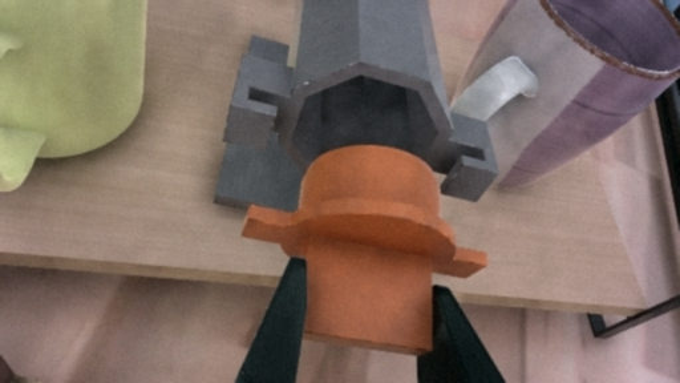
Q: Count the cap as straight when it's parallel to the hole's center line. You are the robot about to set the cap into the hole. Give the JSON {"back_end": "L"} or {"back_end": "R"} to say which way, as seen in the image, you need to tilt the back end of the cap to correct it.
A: {"back_end": "R"}
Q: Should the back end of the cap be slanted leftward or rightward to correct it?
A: It should be slanted rightward.
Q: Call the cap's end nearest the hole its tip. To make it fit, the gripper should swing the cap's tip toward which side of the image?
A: Left
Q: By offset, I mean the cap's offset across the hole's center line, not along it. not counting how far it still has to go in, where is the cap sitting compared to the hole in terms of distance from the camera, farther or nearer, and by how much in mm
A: farther, 4.9 mm
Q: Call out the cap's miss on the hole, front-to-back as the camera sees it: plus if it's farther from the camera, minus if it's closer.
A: +4.9 mm
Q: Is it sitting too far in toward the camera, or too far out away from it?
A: Too far out away from it
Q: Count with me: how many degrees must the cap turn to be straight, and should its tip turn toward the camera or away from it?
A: 14.0 degrees, away from the camera.
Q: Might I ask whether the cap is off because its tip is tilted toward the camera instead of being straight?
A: Yes
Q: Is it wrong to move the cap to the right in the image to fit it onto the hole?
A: Yes
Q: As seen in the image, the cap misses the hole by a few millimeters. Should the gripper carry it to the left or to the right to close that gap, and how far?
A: To the left, 1.5 mm
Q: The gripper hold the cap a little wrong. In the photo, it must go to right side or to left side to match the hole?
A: Left side
